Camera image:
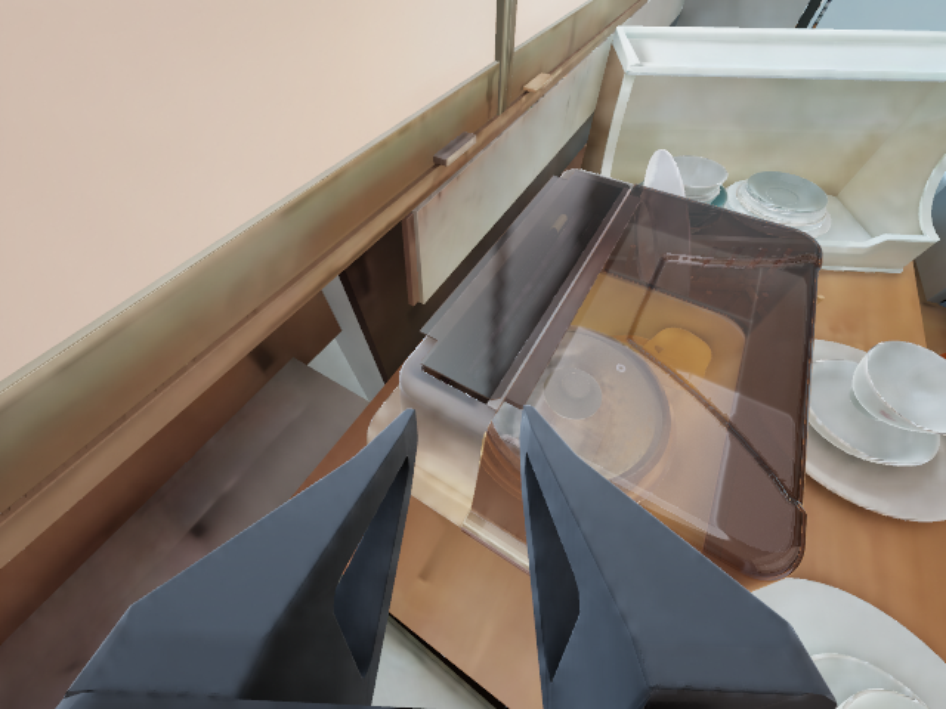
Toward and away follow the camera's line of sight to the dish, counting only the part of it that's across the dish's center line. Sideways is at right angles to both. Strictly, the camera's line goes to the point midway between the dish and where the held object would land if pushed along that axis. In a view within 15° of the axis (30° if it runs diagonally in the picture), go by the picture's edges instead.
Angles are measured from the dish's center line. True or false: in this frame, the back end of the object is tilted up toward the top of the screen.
False
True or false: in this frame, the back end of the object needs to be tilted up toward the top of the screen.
True
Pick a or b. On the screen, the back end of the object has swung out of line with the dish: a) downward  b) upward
a
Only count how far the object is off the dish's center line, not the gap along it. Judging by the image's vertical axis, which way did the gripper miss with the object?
Up
